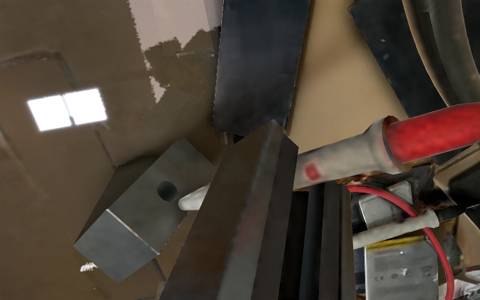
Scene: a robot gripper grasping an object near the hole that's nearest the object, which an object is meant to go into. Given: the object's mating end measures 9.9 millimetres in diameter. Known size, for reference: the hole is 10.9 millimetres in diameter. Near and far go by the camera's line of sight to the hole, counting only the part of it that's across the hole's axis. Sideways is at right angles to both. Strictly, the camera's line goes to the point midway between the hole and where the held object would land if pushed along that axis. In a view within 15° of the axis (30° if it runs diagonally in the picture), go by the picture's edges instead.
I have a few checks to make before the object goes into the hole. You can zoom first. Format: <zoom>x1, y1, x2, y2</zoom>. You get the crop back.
<zoom>130, 150, 230, 250</zoom>
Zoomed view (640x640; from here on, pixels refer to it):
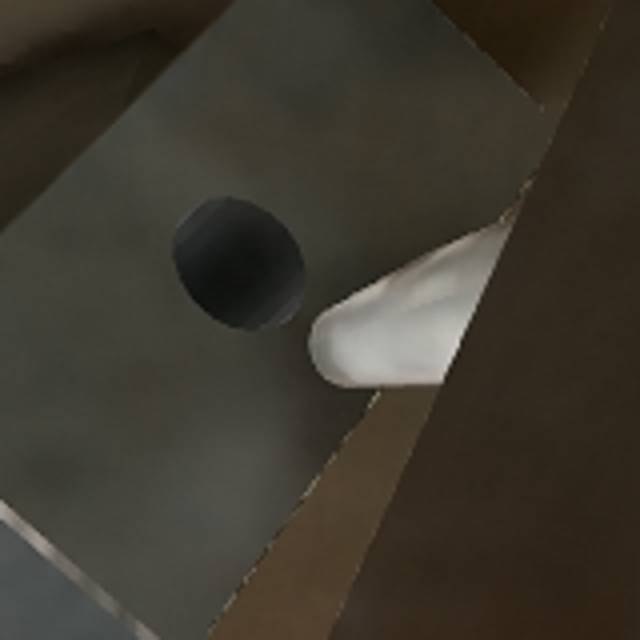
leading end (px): (345, 345)
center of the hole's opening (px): (240, 263)
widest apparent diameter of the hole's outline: 149 px
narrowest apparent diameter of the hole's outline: 117 px
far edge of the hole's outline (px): (285, 226)
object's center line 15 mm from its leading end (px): (451, 316)
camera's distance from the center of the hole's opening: 16.5 cm
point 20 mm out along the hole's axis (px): (381, 134)
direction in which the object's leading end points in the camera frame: [-0.61, 0.26, 0.75]
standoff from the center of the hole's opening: 2 mm
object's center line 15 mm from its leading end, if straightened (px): (456, 255)
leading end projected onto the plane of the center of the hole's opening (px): (330, 358)

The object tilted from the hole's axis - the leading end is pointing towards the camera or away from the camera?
away

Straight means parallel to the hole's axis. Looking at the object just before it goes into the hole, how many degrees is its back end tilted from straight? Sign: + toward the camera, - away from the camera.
+13.6°

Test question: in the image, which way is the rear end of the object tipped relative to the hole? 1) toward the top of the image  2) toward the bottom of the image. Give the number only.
2

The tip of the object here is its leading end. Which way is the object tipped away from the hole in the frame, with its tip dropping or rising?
rising

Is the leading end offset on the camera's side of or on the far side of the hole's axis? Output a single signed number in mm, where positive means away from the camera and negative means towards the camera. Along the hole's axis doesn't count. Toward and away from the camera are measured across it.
0
